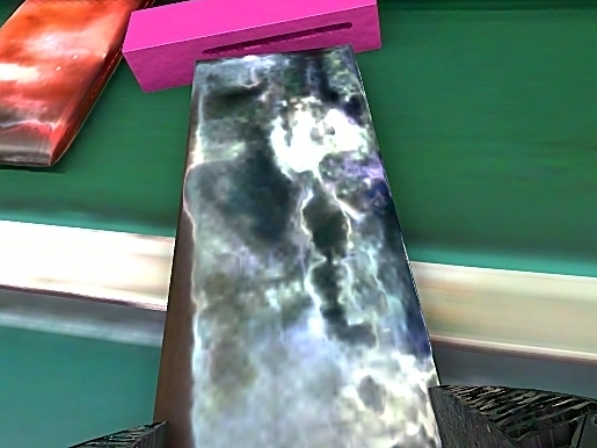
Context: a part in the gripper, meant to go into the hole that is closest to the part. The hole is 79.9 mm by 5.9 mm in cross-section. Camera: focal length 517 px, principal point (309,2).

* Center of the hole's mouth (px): (277,39)
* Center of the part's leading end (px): (274,52)
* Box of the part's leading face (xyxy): [195, 42, 352, 60]
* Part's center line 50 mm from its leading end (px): (280,130)
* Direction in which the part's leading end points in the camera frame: [-0.10, -0.58, 0.81]
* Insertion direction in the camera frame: [-0.10, -0.62, 0.78]
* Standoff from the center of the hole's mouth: 11.6 mm
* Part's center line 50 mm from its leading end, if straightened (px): (280,134)
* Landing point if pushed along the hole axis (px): (273,37)
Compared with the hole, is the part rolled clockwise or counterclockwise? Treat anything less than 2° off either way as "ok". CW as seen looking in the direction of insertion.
Clockwise
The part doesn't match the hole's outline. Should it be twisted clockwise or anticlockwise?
anticlockwise
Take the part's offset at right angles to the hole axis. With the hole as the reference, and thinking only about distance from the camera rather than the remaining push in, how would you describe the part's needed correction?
Further from the camera
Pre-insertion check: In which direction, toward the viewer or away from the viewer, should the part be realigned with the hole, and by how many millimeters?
Away from the viewer, 1.9 mm
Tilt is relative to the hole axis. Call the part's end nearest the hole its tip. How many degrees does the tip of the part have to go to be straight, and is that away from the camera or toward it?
3°, toward the camera
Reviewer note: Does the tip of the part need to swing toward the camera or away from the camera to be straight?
The tip needs to swing 3° toward the camera.
